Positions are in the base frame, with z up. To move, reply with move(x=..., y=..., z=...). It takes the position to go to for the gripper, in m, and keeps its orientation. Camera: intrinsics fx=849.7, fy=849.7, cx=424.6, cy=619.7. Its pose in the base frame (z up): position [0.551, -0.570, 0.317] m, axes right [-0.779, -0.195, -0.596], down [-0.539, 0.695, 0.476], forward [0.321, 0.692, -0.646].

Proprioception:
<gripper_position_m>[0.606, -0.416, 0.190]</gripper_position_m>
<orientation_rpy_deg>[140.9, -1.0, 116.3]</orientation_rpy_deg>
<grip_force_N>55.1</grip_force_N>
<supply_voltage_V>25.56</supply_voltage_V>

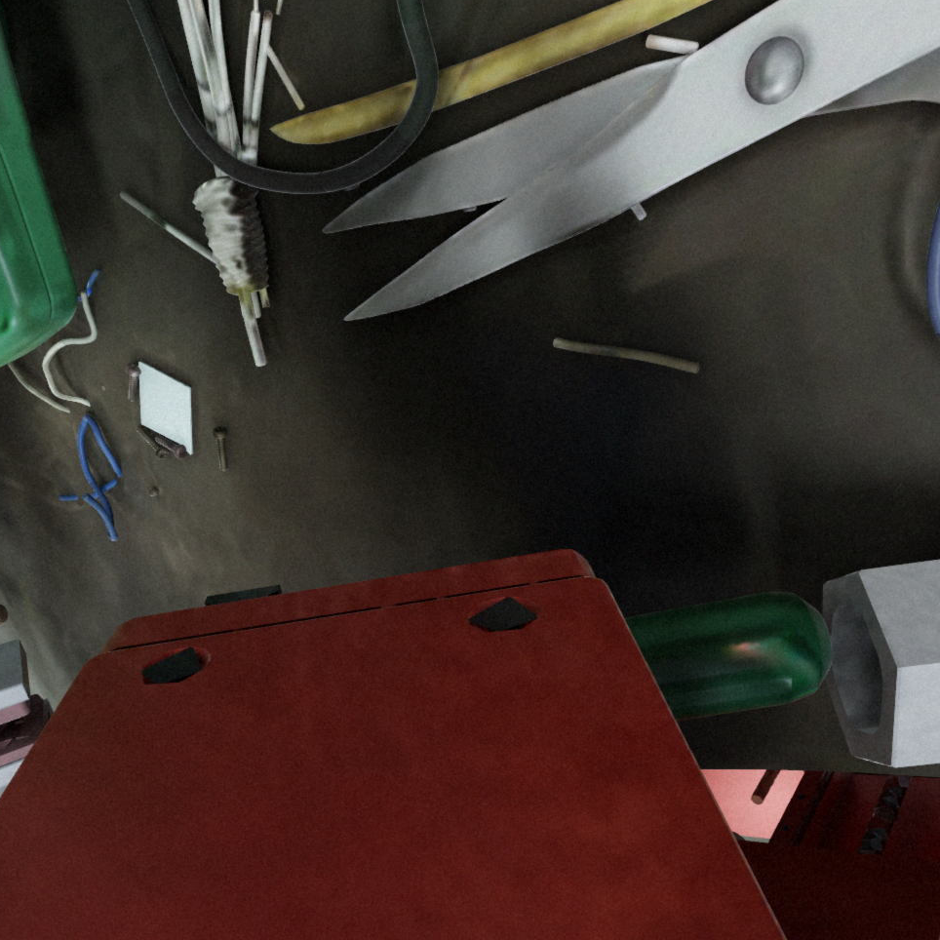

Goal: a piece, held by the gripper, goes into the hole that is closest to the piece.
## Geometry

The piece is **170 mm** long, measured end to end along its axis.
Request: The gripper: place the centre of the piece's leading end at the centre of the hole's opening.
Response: move(x=0.597, y=-0.416, z=0.194)
